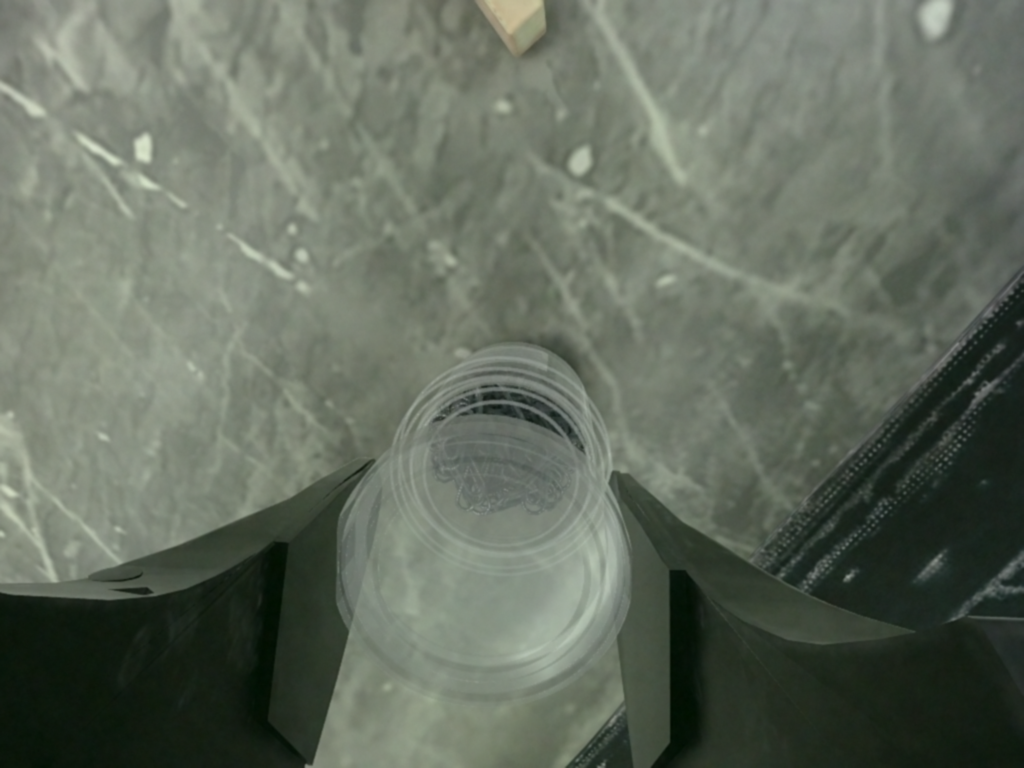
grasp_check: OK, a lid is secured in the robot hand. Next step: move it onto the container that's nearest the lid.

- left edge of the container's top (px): [409, 457]
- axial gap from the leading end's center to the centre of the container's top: 32 mm
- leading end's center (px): [485, 548]
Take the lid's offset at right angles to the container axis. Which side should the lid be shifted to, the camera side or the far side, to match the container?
The camera side, 2 mm.
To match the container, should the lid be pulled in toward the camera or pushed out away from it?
Pulled in
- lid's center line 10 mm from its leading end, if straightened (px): [479, 574]
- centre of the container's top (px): [499, 477]
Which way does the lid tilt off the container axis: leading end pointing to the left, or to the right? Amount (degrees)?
1° left
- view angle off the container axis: 24°
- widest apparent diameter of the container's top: 185 px
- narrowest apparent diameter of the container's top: 170 px
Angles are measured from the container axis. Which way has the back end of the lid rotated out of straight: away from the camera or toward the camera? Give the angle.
Toward the camera, 3°
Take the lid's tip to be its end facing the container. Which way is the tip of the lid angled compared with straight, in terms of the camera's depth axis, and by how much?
Away from the camera, 3°
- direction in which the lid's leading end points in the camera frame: [0.04, -0.21, 0.98]
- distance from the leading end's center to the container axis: 2 mm
